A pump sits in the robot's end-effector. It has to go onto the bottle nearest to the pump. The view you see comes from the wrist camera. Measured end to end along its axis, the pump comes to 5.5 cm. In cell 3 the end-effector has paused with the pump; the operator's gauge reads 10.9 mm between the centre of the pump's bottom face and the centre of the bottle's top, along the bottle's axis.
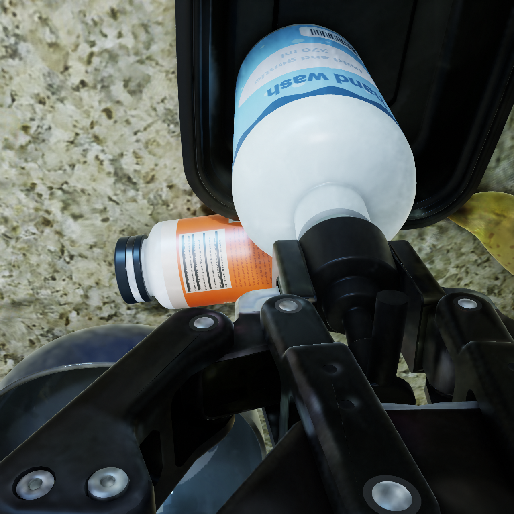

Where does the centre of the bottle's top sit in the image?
(336, 242)
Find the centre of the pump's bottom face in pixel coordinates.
(340, 254)
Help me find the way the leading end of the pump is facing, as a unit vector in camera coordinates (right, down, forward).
[-0.04, -0.62, 0.79]
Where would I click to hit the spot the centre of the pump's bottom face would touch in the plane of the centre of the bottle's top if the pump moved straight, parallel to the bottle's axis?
(335, 234)
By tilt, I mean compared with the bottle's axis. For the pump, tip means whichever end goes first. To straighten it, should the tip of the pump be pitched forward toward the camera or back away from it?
The tip should be pitched back away from the camera.
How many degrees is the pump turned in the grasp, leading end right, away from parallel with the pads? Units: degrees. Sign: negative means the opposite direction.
0
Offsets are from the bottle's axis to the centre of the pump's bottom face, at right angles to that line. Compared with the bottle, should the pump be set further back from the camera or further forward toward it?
Further back
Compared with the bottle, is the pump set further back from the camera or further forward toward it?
Further forward
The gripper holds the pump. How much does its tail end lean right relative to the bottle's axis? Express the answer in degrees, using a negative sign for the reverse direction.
0
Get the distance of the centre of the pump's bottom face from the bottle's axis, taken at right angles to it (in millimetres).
3
